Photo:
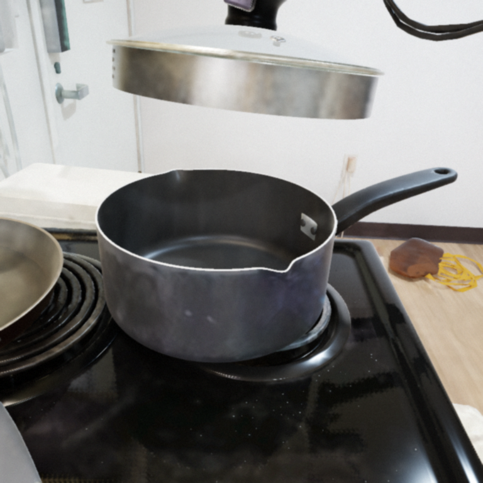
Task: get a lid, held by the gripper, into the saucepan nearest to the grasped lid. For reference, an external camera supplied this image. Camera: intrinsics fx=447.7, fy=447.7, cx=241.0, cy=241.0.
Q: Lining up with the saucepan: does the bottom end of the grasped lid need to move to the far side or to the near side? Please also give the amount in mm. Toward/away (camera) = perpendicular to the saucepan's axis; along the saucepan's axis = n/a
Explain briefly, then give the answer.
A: Bottom at (242, 99), saucepan at (217, 209)
Gap along the axis ≈ 94.0 mm
Pushed straight in, it lands at (238, 208)
Its miss has a component of 1.5 px to the far side
Scale that way ≈ 0.48 px/mm
Offset = 1.5 / 0.48 = 3.1 mm
Answer: 3.1 mm to the near side
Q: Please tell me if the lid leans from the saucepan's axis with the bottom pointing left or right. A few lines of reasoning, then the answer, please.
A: Bottom at (242, 99)
50 mm back along its center line: (250, 29)
If it were straight, that would be at (246, 28)
The difference has a component of 4.9 px right
At about 1.36 px/mm, that's 4.9 / 1.36 = 3.6 mm
Its upper end leans asin(3.6 / 50) = 4° that way, so its bottom points left
Answer: Left
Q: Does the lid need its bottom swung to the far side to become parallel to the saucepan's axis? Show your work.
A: If it were straight, the lid would be seen about 79° from end-on
It's seen about 85° from end-on
Its upper end leans 85 - 79 = 6° to the far side, so its bottom points to the near side
Answer: Yes
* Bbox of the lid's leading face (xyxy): [113, 82, 369, 121]
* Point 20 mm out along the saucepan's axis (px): (217, 188)
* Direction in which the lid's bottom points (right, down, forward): [-0.11, 0.92, 0.38]
